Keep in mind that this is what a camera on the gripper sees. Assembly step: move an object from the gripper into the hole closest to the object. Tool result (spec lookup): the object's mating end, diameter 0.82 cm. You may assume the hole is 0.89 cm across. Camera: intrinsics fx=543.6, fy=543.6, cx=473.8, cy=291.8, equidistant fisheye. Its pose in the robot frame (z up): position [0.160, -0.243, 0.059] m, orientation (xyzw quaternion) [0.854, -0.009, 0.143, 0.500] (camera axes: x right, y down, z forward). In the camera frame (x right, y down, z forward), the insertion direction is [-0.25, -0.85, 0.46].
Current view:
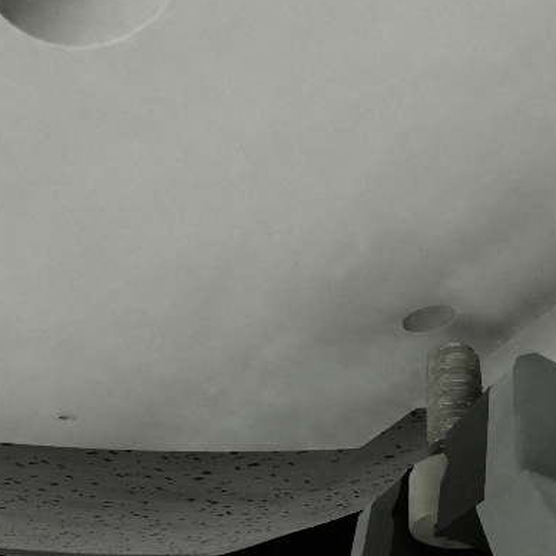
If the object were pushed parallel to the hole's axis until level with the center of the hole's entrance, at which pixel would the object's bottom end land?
(439, 309)
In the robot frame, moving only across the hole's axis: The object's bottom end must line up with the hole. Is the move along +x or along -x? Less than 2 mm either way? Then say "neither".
neither
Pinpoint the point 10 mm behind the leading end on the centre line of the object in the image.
(455, 412)
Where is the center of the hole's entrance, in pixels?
(429, 320)
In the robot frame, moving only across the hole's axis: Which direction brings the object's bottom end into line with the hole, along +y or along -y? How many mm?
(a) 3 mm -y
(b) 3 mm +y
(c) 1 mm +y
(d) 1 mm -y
a
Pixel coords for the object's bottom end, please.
(452, 360)
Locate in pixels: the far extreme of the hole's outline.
(432, 331)
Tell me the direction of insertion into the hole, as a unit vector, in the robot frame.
[0.00, 0.00, -1.00]
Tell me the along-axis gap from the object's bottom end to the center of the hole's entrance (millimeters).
9
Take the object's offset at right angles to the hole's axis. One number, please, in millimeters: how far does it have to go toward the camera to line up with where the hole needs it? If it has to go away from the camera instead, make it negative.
-3 mm
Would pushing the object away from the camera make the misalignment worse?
No
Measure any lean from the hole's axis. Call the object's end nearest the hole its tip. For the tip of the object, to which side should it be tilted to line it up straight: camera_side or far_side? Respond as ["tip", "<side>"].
["tip", "camera_side"]
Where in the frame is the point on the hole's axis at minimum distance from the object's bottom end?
(441, 369)
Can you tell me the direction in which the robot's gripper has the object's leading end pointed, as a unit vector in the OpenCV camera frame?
[-0.06, -0.66, 0.75]
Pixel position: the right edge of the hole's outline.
(456, 313)
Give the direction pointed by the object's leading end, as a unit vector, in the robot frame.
[0.22, -0.32, -0.92]
